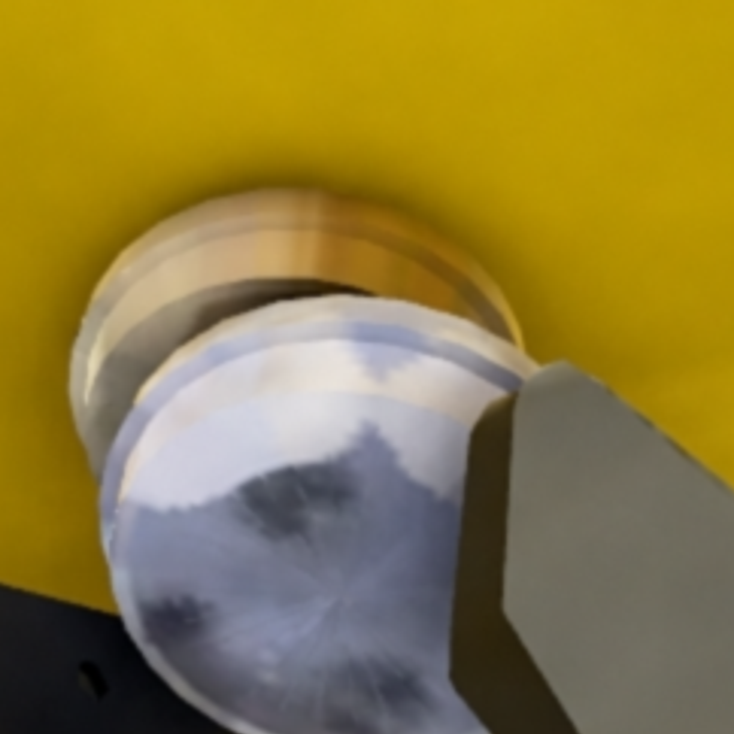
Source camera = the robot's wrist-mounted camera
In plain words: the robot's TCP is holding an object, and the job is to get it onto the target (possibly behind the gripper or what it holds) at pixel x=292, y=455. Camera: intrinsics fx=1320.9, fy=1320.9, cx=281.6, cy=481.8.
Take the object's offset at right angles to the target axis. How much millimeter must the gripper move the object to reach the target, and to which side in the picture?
3.8 mm to the left
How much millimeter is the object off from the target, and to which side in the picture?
3.8 mm to the right
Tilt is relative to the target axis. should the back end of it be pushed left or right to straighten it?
right
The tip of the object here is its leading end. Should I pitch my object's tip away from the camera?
No.
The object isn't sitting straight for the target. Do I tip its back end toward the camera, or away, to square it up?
Away
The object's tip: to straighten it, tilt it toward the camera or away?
Toward, by 7°.
